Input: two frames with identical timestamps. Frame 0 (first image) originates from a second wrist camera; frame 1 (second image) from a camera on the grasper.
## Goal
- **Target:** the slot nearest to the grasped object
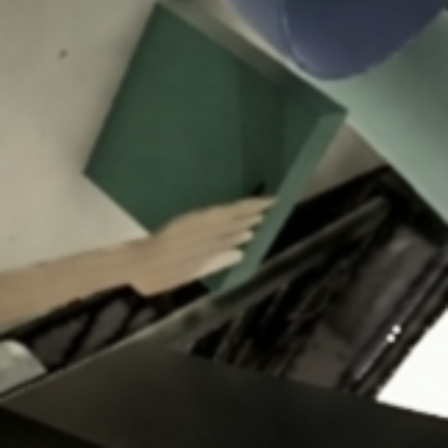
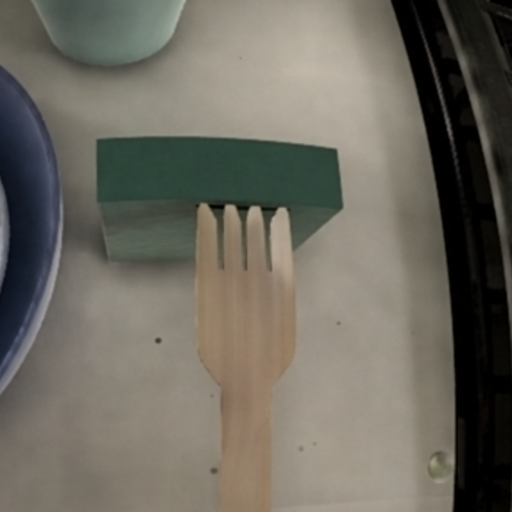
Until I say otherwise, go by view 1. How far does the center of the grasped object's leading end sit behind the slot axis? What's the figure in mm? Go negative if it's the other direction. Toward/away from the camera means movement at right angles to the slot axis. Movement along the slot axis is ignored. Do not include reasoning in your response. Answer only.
-5
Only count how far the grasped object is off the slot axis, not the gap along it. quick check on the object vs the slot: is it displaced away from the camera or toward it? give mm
toward the camera, 5 mm
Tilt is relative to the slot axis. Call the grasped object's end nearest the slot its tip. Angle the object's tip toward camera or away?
away
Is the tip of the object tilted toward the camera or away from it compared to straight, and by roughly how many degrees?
Toward the camera, 2°
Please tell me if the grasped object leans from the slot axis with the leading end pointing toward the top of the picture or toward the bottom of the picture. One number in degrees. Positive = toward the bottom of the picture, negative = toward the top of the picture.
4
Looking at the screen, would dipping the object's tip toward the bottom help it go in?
No
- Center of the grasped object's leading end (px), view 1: x=256, y=227
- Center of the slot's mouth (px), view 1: x=241, y=216
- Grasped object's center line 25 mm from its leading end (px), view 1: x=207, y=241
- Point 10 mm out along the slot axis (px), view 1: x=224, y=223
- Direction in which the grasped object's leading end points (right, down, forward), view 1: [0.69, -0.17, 0.70]
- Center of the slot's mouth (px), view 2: x=243, y=208
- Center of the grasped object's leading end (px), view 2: x=242, y=205
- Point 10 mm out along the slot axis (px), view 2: x=245, y=238
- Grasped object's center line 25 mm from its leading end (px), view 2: x=245, y=288
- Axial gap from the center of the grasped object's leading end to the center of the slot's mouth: 2 mm
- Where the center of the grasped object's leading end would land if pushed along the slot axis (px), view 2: x=242, y=200
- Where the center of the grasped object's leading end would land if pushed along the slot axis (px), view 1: x=259, y=225
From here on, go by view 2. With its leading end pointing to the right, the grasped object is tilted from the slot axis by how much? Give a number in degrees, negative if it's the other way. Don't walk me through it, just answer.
1
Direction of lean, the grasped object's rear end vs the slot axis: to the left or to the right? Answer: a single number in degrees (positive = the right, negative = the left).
-1
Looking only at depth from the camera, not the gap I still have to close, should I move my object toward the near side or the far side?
Toward the far side.
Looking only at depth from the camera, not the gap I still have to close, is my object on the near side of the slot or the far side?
It's on the near side.
